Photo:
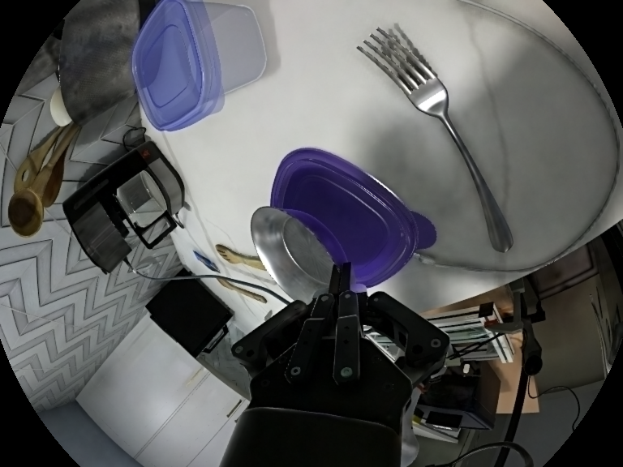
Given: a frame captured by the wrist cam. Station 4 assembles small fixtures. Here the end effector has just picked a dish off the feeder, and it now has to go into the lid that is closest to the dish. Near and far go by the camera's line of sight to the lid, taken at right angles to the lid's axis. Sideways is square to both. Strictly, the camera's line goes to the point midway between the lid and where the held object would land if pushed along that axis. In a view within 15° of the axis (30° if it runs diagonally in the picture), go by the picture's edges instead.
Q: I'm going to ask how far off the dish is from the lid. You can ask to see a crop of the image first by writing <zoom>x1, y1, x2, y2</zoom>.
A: <zoom>230, 100, 490, 360</zoom>
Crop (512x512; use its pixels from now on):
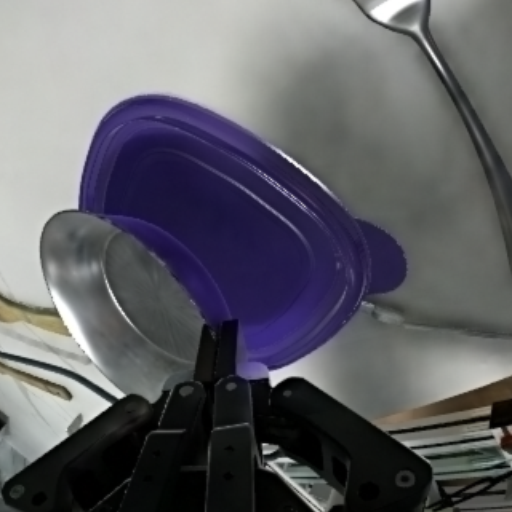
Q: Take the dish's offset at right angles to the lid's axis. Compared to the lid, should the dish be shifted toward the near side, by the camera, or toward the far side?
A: Toward the near side, 6.1 mm.
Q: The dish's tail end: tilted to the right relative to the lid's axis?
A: no
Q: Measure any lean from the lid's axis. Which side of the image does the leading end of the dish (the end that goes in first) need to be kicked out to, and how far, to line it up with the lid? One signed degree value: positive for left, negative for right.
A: 10.7°
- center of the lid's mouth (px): (193, 265)
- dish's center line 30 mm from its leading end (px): (121, 331)
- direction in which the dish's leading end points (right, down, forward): [0.67, -0.49, 0.56]
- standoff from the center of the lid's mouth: 26.1 mm
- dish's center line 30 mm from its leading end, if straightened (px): (129, 339)
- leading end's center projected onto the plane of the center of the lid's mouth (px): (186, 268)
